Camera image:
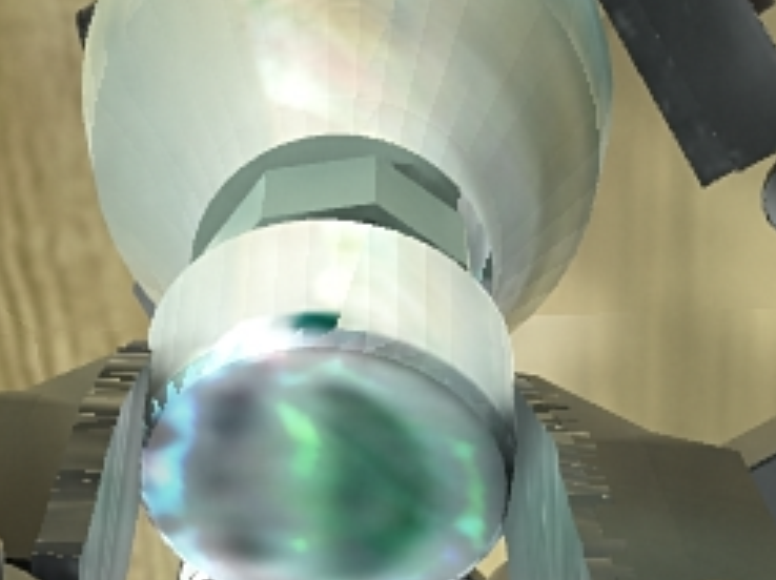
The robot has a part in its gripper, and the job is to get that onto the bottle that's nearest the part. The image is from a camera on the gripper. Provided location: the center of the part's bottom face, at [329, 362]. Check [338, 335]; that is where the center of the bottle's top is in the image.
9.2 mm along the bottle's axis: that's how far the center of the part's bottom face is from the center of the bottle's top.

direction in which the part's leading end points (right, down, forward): [0.08, -0.62, 0.78]
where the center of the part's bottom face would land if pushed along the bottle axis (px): [332, 315]

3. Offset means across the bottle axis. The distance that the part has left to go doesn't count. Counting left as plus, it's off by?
0.7 mm

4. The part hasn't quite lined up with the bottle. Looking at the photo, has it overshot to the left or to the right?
It has overshot to the left.

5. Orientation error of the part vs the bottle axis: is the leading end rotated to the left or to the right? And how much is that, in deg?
0 degrees

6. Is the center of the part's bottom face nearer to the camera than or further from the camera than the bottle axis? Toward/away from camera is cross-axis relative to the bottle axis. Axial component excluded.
nearer

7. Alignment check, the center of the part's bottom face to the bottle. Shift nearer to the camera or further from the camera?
further

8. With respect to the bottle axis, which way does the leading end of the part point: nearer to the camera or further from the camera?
nearer

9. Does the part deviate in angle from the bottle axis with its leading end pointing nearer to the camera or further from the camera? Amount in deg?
15 degrees nearer
